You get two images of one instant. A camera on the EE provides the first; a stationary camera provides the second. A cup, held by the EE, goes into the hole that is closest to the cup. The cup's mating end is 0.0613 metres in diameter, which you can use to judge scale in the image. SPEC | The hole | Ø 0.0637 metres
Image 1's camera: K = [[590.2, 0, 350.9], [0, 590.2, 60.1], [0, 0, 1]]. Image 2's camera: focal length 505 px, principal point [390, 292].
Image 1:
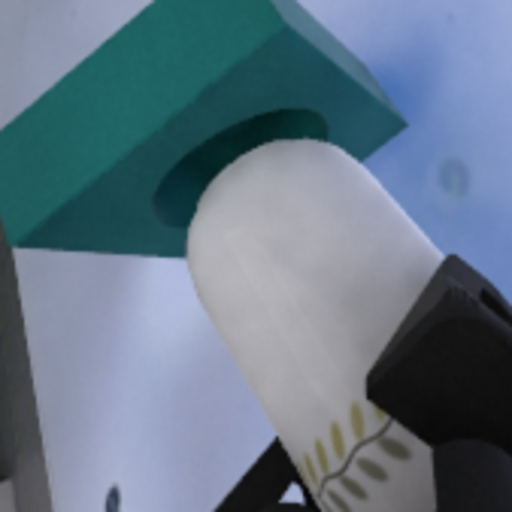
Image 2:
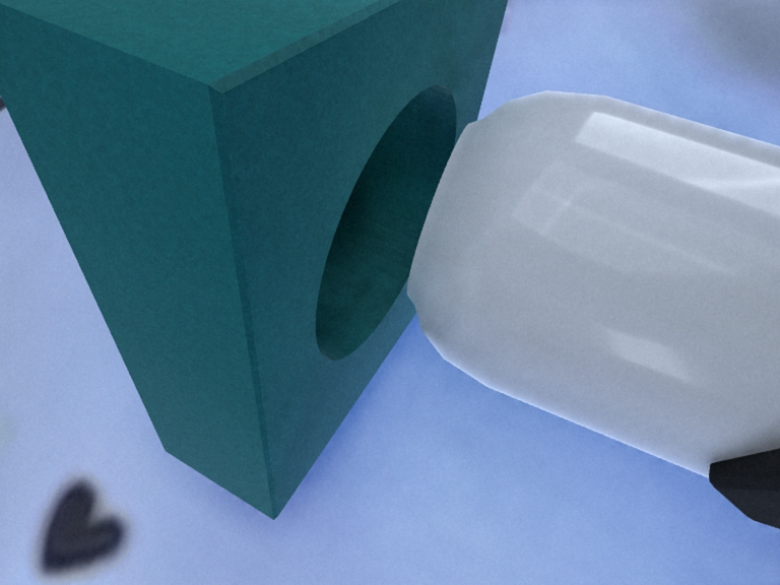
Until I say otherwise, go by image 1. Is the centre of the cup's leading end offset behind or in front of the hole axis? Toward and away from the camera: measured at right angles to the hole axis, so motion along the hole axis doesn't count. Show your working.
Image 1: leading end at [251, 183], hole at [246, 171]
Image 2: leading end at [439, 212], hole at [394, 231]
Let g be the gap along the axis, d the offset away from image 1's camera, and s the offset to the right in image 1
s ≈ -0.4 mm
In image 1 it looks 4.1 mm out along the axis: 0.9 g + 0.43 d = 4.1
In image 2 it looks -7.5 mm across the axis (down is positive): 0.94 d - 0.34 s = -7.5
Solving: g = 8.4 mm, d = -8.1 mm
=> in front
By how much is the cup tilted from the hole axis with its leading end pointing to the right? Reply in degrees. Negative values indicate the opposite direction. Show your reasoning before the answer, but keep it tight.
Leading end at [251, 183]
50 mm back along its center line: [347, 315]
If it were straight, that would be at [328, 329]
The difference has a component of 23.5 px to the right
At about 3.71 px/mm, that's 23.5 / 3.71 = 6.3 mm
Its rear end leans asin(6.3 / 50) = 7° that way, so its leading end points to the left
=> -7
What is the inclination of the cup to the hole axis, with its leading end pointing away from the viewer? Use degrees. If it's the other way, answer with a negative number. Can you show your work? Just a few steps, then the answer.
If it were straight, the cup would be seen about 66° from end-on
It's seen about 65° from end-on
Its rear end leans 66 - 65 = 1° toward the viewer, so its leading end points away from the viewer
=> 1
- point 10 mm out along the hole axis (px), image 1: [259, 195]
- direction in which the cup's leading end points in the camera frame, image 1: [-0.61, -0.64, 0.47]
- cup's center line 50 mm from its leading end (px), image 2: [675, 296]
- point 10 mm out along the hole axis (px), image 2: [434, 249]
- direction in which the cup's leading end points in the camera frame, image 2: [-0.92, -0.35, 0.14]
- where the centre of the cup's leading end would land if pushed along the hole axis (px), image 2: [404, 198]
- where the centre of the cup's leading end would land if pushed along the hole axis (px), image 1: [240, 162]
